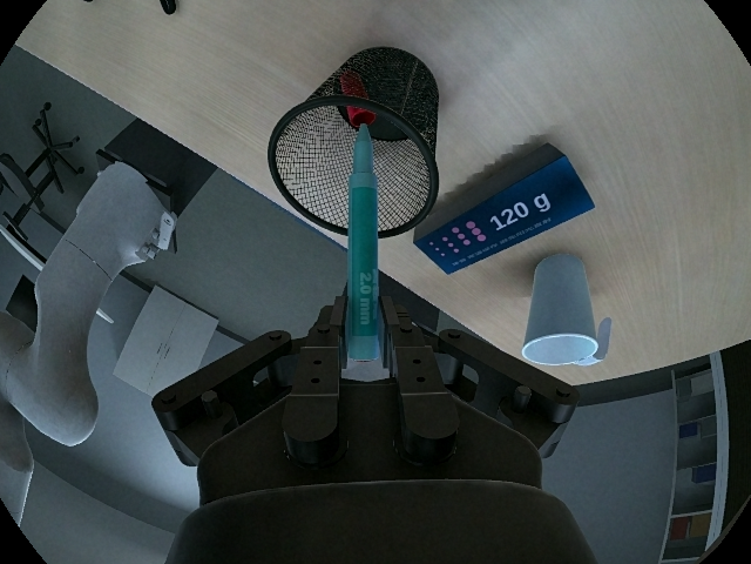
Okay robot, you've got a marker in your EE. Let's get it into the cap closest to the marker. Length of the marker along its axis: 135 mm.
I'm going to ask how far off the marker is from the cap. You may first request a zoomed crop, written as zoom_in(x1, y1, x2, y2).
zoom_in(280, 50, 400, 170)
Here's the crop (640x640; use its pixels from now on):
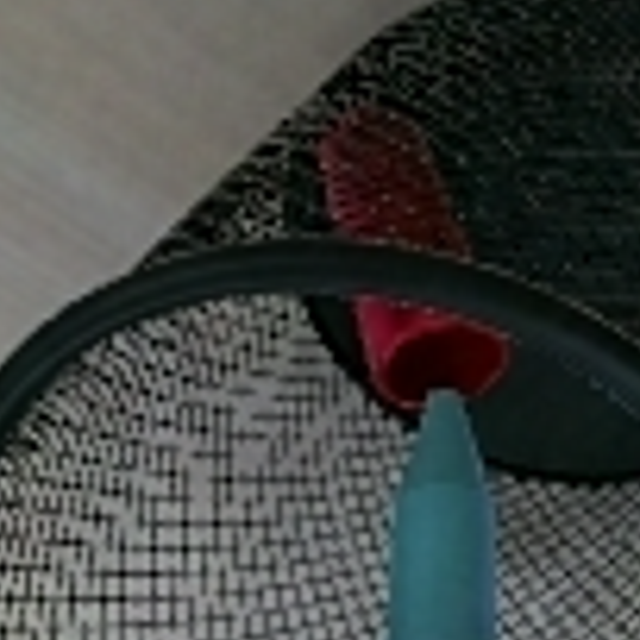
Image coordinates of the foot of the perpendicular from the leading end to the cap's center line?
x=464, y=435
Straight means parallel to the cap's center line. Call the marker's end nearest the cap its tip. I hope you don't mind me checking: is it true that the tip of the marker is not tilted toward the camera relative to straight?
No
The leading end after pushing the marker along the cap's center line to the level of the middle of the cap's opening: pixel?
x=422, y=324
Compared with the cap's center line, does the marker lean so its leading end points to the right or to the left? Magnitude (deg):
right, 15°
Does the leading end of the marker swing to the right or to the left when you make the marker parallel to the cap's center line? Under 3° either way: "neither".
left
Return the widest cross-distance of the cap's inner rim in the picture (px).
116 px
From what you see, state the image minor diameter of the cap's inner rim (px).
69 px
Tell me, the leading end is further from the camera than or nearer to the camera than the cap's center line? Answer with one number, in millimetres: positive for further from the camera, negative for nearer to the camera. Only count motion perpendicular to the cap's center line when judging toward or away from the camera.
-9.0
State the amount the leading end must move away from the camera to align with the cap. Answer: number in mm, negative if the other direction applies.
9.0
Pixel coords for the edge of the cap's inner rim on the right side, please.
x=498, y=350
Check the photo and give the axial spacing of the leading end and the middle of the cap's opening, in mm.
11.1 mm
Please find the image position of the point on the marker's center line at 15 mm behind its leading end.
x=443, y=507
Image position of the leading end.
x=444, y=393
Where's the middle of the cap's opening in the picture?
x=442, y=366
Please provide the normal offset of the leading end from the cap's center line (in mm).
9.0 mm
